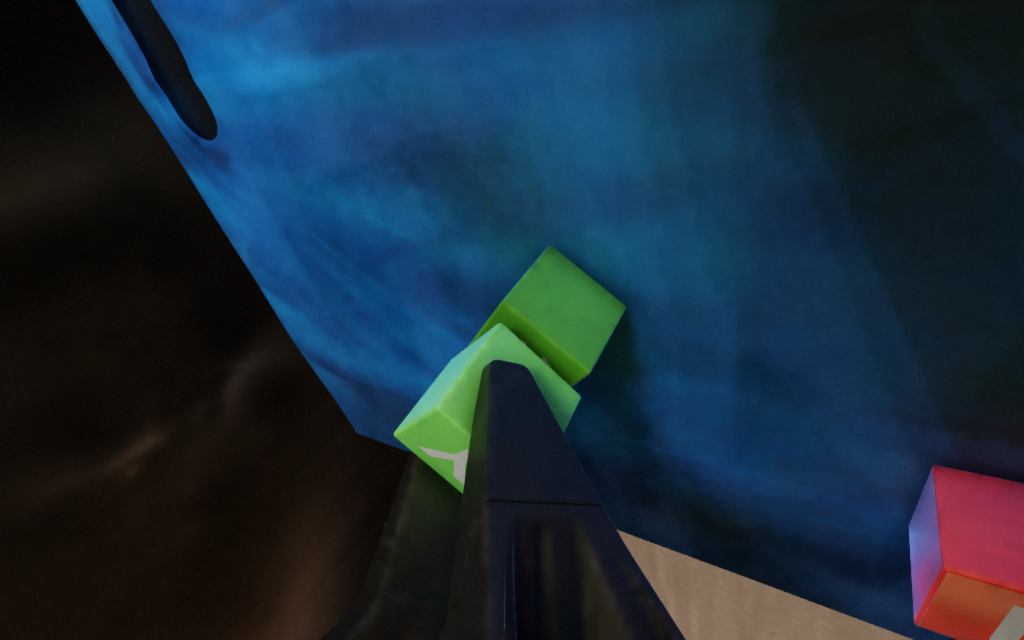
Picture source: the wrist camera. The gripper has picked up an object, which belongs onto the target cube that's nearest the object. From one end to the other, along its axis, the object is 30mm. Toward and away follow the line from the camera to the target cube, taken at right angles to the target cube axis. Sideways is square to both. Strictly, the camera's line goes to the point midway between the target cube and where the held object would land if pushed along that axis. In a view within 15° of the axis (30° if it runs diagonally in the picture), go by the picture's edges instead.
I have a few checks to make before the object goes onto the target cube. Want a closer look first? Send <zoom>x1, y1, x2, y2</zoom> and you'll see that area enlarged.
<zoom>380, 260, 630, 510</zoom>
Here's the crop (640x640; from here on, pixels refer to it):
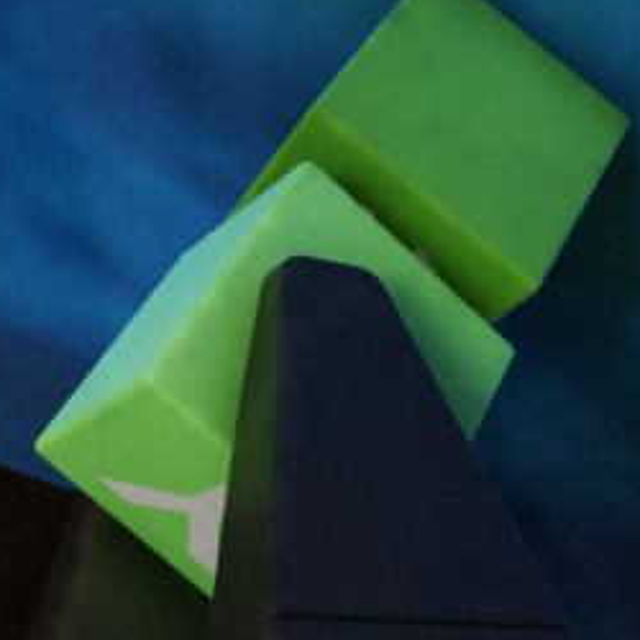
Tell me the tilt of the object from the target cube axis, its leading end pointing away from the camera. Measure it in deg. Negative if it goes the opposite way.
-1
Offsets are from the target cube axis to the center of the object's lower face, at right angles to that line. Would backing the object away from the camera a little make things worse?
Yes
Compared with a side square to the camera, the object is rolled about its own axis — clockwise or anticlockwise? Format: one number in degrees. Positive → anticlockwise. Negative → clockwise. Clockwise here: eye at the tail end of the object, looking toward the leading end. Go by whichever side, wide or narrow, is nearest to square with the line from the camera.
-16
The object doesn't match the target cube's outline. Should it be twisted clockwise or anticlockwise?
anticlockwise
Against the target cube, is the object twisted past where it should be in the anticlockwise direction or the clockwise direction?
clockwise
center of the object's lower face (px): (340, 297)
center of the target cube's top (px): (363, 261)
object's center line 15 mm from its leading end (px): (274, 399)
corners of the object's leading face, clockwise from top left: (183, 251), (310, 154), (520, 349), (365, 413)
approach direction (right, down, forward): [0.48, -0.60, 0.64]
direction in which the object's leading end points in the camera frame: [0.46, -0.63, 0.63]
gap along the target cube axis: 0.003 m
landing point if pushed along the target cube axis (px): (355, 276)
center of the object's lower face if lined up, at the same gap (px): (348, 282)
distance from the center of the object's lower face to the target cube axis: 0.003 m
